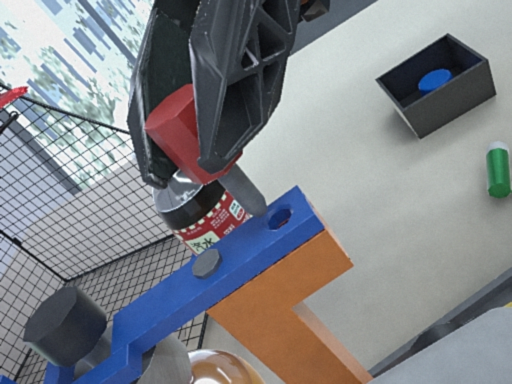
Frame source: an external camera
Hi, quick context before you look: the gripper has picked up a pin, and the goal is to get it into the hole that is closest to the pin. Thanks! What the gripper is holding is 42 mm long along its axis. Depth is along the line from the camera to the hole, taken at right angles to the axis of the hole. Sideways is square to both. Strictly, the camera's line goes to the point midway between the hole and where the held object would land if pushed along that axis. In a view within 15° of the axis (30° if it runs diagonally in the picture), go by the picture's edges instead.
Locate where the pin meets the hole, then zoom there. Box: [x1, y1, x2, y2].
[230, 140, 330, 240]
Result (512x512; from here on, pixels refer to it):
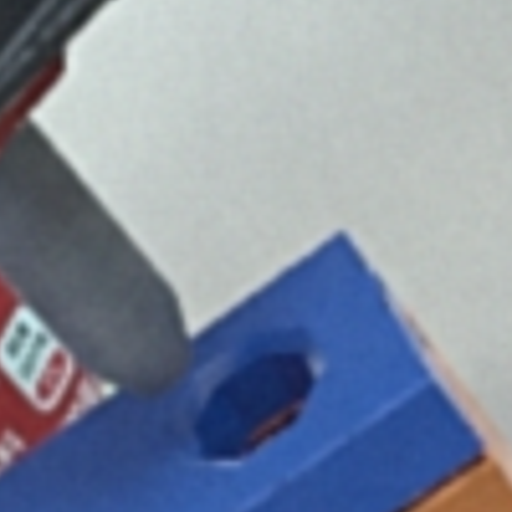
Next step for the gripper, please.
Move the pin 3 mm to the right. Then push it straight in.
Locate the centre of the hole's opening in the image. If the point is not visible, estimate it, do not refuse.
(245, 395)
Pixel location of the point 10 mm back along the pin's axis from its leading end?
(67, 257)
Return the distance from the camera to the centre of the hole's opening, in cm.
14.7 cm
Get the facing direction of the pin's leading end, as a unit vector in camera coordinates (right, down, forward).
[0.56, 0.67, 0.49]
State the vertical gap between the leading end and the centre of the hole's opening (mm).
5
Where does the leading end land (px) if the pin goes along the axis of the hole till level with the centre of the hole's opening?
(209, 424)
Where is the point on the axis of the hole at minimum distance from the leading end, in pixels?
(202, 344)
